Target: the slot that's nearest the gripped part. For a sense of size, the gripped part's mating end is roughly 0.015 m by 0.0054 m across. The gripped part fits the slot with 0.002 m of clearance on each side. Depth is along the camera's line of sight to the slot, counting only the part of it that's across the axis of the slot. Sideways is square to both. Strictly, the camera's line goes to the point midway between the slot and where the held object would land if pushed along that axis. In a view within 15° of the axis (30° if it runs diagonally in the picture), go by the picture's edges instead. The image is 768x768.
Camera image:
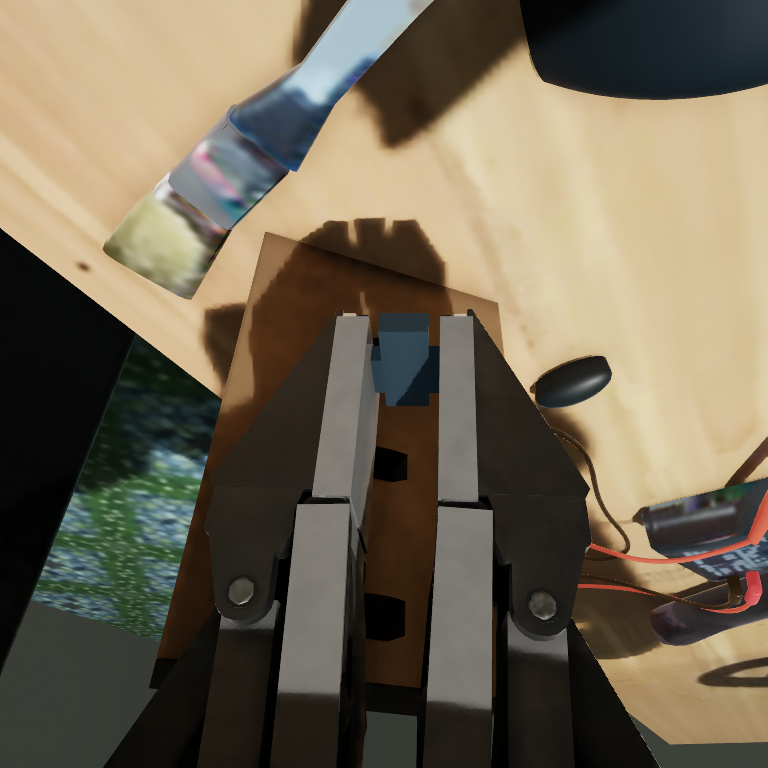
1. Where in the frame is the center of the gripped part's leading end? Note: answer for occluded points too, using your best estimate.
(408, 396)
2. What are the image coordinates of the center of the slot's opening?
(372, 461)
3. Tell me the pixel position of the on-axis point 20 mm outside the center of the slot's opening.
(401, 419)
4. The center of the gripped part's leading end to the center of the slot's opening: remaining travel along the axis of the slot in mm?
28.3 mm
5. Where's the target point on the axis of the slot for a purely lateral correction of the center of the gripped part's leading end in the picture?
(415, 399)
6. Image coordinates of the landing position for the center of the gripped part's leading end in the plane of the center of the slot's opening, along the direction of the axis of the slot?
(365, 458)
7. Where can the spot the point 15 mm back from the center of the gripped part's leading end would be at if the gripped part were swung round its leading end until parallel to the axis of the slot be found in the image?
(437, 353)
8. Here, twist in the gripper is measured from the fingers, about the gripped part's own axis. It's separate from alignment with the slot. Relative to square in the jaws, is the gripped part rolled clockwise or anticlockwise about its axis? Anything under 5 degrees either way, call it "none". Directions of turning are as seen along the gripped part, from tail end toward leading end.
none
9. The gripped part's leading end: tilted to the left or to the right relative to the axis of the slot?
right
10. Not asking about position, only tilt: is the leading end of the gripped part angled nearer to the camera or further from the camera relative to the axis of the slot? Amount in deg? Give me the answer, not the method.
further, 13 degrees
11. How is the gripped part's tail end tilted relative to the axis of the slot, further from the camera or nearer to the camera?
nearer
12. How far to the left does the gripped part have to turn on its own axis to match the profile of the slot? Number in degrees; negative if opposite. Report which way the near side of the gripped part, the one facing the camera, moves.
-1
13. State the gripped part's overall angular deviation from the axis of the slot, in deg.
24 degrees
